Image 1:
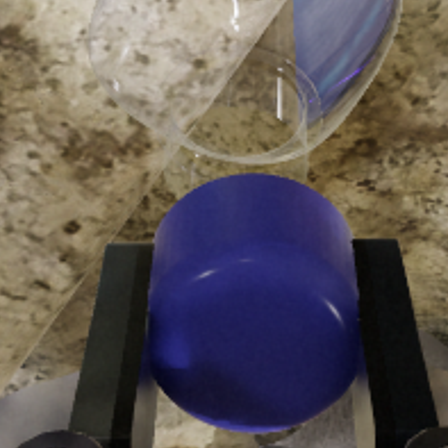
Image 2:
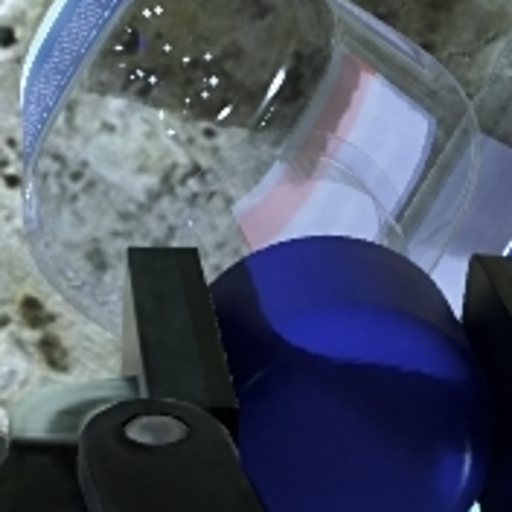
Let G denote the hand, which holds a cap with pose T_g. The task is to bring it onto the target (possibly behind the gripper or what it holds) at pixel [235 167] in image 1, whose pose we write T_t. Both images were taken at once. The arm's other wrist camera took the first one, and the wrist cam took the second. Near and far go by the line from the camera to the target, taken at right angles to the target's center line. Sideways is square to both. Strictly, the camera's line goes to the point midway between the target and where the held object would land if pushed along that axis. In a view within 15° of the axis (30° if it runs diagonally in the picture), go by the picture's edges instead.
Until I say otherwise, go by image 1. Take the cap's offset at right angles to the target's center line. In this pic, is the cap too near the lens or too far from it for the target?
Too near
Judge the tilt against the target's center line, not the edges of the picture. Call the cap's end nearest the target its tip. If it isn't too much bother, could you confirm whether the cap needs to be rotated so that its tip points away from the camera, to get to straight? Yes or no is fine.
No
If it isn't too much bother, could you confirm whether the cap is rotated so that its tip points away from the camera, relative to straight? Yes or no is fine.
Yes
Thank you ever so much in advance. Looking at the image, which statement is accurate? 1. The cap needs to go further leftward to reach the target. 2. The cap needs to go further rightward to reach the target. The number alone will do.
1
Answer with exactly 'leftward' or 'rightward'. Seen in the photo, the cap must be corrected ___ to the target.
leftward
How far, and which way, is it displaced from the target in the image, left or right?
3.6 mm right
